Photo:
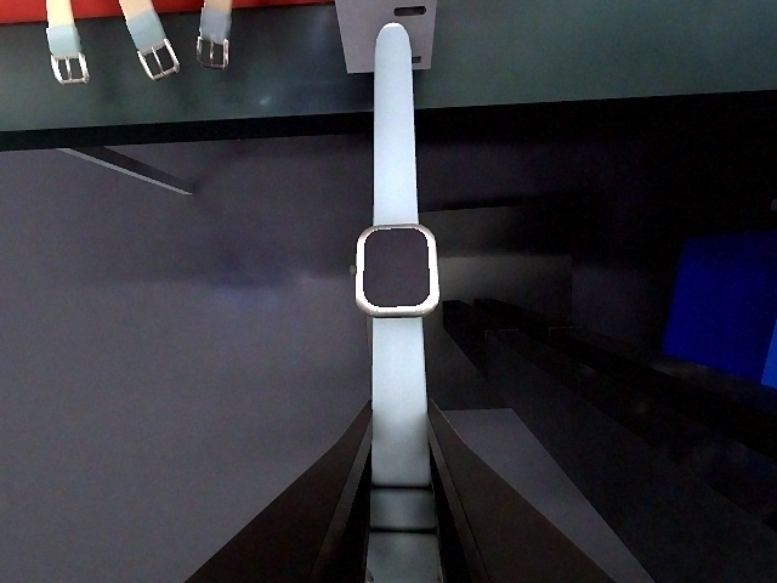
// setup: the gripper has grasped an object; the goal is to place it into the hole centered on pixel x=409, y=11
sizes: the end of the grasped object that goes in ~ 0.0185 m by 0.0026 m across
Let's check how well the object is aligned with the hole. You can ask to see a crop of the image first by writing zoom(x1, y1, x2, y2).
zoom(340, 0, 470, 130)
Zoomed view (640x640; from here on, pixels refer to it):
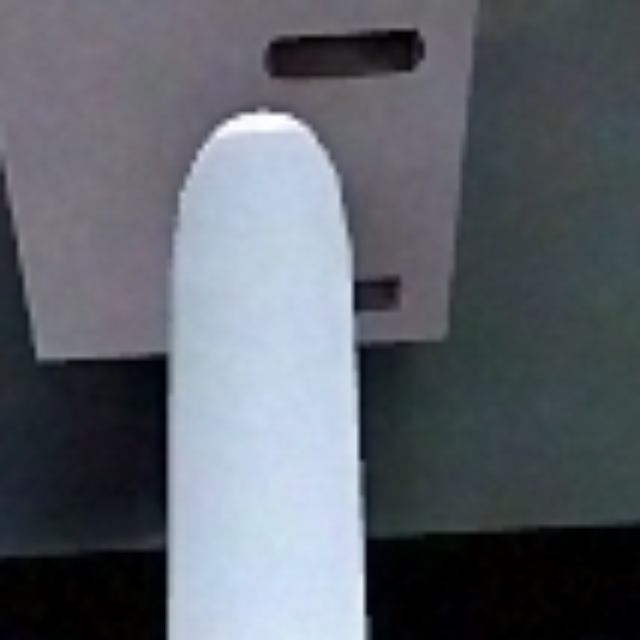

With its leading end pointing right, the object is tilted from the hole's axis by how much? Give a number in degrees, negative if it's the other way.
-0.1

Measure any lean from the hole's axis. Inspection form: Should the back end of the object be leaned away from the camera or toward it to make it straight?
The back end should be leaned 4.1° toward the camera.

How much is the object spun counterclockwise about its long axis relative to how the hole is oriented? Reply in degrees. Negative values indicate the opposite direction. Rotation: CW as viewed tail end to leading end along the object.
1.4

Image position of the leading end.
[258, 124]

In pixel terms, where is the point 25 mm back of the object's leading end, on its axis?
[261, 276]

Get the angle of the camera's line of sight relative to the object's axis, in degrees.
27.9°

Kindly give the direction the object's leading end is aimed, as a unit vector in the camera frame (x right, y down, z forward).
[-0.01, -0.97, 0.25]

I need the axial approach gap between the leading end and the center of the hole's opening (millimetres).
13 mm

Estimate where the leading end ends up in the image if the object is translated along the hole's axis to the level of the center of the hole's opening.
[257, 61]
